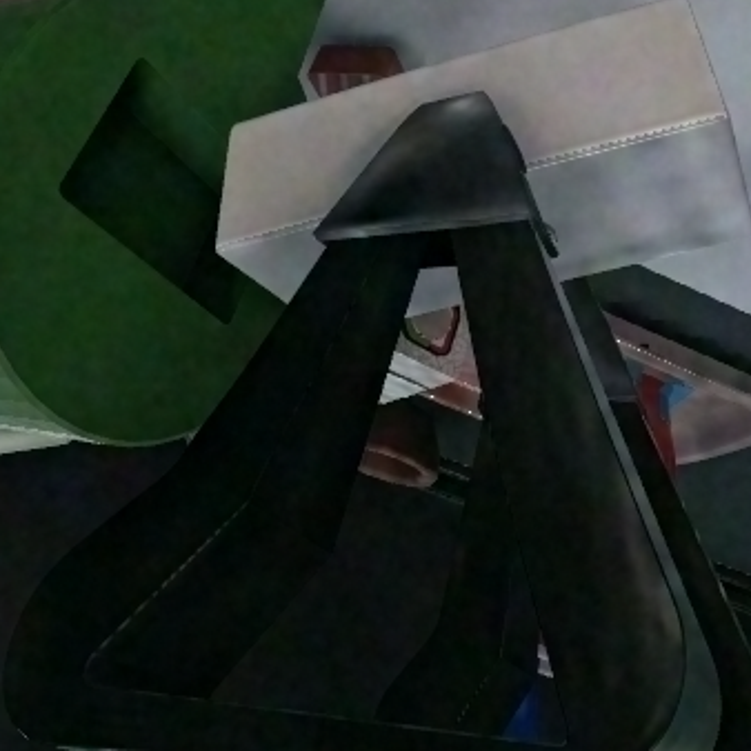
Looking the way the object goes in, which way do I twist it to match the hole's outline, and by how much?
Clockwise, 7.4°
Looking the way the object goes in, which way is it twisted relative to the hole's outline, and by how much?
Counterclockwise, 7.4°
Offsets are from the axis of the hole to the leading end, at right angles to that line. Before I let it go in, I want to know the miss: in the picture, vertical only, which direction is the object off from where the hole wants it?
Down
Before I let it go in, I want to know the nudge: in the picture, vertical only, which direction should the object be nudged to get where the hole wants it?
Up
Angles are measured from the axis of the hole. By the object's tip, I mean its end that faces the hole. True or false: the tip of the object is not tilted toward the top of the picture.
True
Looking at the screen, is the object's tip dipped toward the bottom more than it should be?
Yes
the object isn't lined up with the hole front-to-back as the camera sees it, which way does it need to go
forward, toward the camera
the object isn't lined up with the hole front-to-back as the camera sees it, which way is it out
back, away from the camera
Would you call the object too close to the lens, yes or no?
No
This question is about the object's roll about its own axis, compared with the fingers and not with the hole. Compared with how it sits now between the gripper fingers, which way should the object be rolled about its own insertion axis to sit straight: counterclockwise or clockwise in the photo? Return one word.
clockwise
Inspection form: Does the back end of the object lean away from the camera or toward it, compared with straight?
The back end leans 12.7° away from the camera.
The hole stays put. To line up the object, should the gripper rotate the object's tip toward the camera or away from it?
Rotate the tip 12.7° away from the camera.
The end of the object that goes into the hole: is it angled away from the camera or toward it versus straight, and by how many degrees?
Toward the camera, 12.7°
